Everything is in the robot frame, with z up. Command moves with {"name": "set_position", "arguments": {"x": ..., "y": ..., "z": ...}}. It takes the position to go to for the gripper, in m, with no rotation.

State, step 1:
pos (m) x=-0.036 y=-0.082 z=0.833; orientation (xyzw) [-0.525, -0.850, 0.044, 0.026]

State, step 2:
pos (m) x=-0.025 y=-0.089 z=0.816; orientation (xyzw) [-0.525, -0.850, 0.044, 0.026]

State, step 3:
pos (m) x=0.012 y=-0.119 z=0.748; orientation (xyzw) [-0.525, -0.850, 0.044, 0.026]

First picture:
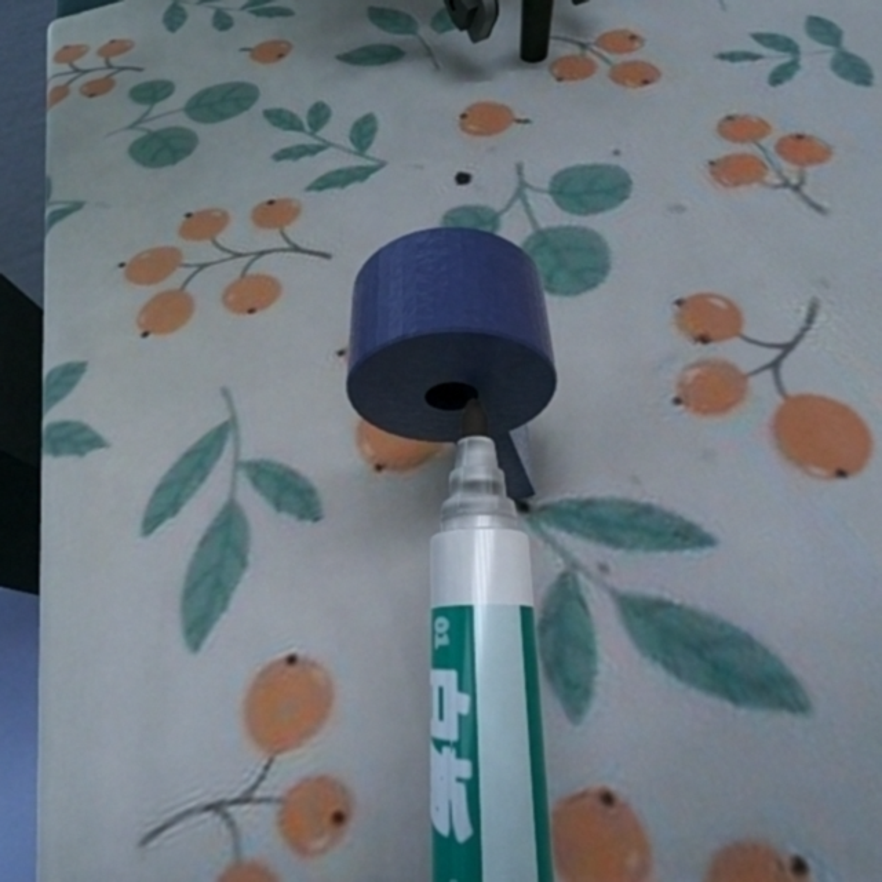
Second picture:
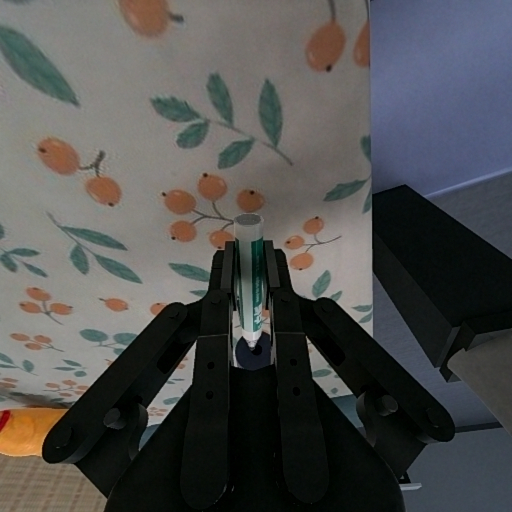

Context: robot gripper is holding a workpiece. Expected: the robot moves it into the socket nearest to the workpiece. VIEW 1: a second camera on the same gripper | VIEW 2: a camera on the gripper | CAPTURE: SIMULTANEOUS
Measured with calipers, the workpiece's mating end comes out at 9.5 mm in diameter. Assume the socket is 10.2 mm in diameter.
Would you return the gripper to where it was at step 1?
{"name": "set_position", "arguments": {"x": -0.036, "y": -0.082, "z": 0.833}}

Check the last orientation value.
[-0.525, -0.850, 0.044, 0.026]
